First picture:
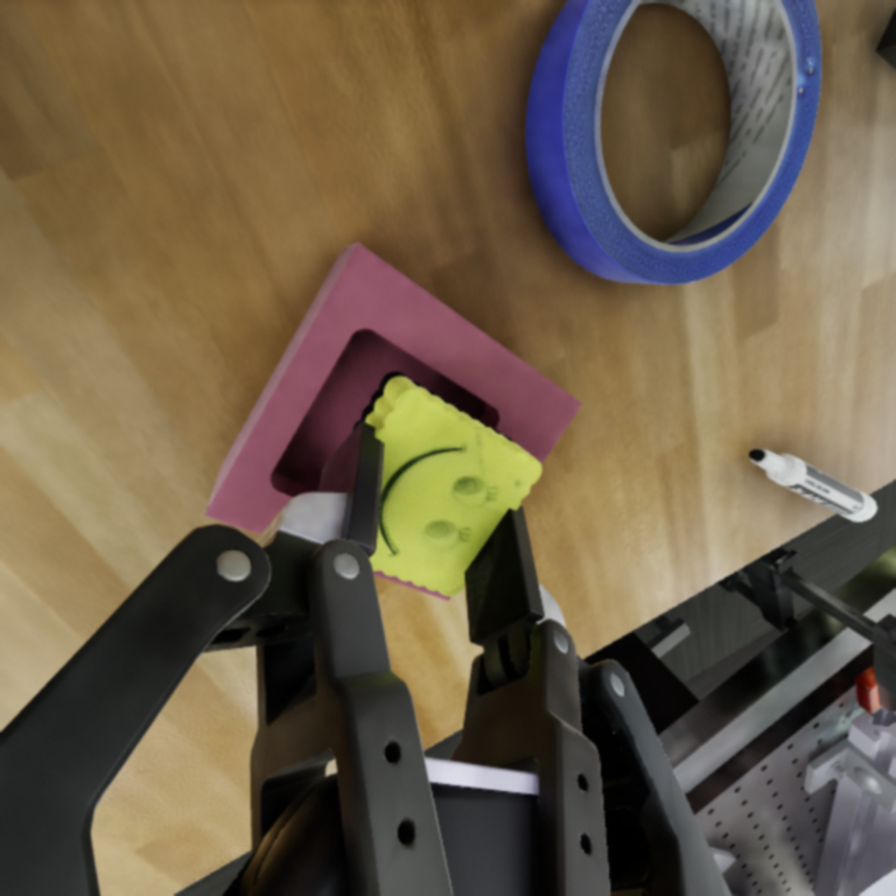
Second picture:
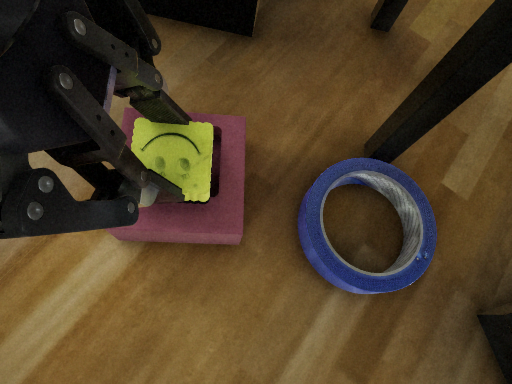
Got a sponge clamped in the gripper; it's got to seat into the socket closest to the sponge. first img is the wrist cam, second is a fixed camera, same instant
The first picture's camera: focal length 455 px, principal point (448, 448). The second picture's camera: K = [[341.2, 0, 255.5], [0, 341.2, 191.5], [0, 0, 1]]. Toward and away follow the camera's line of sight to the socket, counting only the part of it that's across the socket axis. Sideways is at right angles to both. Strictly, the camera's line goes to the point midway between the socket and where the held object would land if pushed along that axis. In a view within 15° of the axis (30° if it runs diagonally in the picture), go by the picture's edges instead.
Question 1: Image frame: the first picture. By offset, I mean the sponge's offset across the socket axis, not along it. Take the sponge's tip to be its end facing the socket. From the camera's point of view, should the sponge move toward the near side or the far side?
Toward the near side.
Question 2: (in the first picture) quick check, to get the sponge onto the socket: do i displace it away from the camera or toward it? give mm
toward the camera, 9.8 mm
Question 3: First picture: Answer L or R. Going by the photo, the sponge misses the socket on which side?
R
